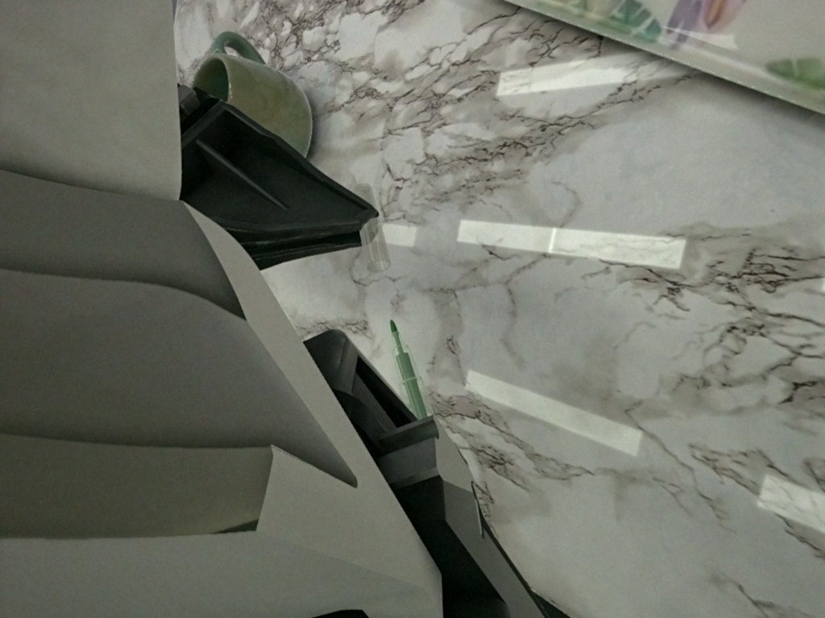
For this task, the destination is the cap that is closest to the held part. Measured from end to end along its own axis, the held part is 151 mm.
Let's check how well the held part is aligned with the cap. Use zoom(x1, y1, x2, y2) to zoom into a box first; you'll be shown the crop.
zoom(330, 250, 470, 390)
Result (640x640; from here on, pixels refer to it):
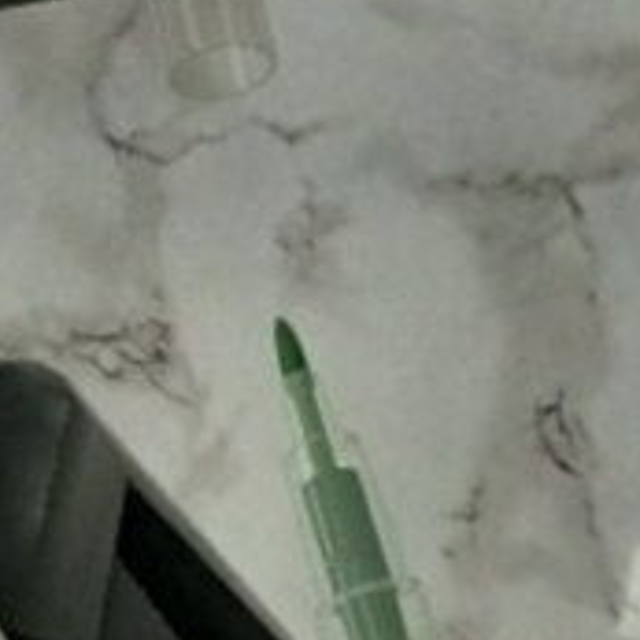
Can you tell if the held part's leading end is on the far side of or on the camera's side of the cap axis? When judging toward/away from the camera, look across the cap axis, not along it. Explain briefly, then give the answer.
Leading end at (278, 316), cap at (223, 72)
Gap along the axis ≈ 22.1 mm
Pushed straight in, it lands at (231, 105)
Its miss has a component of 34.2 px away from the camera
Scale that way ≈ 5.28 px/mm
Offset = 34.2 / 5.28 = 6.5 mm
=> Far side
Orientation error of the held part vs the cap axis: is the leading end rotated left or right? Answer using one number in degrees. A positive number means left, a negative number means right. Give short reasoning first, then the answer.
Leading end at (278, 316)
20 mm back along its center line: (342, 521)
If it were straight, that would be at (325, 526)
The difference has a component of 17.6 px right
At about 11.7 px/mm, that's 17.6 / 11.7 = 1.5 mm
Its rear end leans asin(1.5 / 20) = 4° that way, so its leading end points left
=> 4
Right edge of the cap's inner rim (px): (269, 62)
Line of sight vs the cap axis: 60 deg
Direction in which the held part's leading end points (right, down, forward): [-0.29, -0.87, 0.39]
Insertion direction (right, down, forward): [-0.22, -0.89, 0.39]
